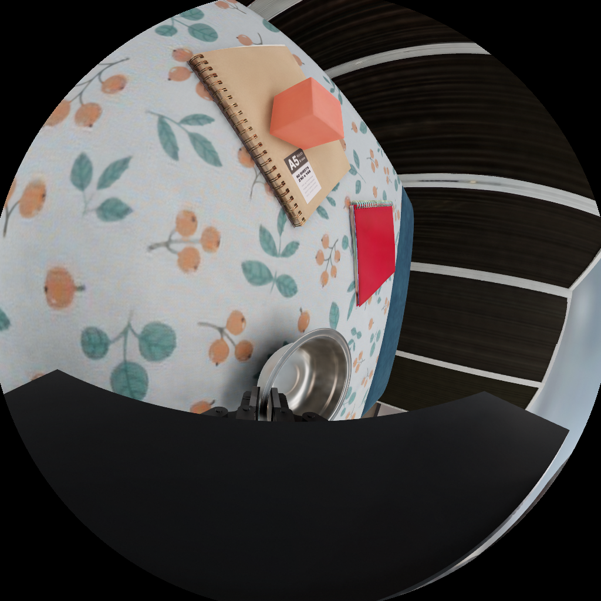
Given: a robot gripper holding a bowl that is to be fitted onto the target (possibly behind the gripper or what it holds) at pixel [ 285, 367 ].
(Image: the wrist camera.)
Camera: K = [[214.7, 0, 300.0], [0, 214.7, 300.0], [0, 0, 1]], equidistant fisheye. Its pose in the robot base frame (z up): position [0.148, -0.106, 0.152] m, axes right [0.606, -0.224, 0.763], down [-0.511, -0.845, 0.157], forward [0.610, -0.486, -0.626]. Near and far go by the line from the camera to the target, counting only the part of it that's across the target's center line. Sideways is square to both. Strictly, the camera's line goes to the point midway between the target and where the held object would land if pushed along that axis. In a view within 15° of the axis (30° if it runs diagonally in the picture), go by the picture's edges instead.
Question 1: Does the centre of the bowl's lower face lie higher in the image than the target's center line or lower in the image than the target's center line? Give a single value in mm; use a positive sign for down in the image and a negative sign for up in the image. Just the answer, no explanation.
13
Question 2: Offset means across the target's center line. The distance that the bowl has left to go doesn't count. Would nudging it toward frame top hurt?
No
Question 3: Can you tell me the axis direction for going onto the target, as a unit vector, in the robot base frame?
[0.00, 0.00, -1.00]
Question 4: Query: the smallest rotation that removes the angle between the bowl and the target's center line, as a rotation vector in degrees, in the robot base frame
[6, 2, 0]
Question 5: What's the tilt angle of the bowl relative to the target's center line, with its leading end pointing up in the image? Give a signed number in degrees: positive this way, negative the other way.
-0.8
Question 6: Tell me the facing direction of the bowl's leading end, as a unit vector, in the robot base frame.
[0.04, -0.11, -0.99]
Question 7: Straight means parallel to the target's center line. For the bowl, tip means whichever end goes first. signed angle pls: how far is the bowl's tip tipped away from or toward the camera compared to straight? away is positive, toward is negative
+6.6°
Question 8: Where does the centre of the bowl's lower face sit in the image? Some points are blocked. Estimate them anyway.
(284, 379)
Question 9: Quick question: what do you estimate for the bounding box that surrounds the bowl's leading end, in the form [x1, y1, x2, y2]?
[259, 348, 306, 407]
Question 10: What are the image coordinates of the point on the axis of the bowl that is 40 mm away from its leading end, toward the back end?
(311, 392)
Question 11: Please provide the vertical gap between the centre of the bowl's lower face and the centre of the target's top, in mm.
6 mm
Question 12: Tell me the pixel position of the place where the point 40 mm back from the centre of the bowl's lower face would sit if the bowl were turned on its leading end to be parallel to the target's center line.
(313, 393)
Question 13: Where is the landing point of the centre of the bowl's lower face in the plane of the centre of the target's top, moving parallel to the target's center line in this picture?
(280, 376)
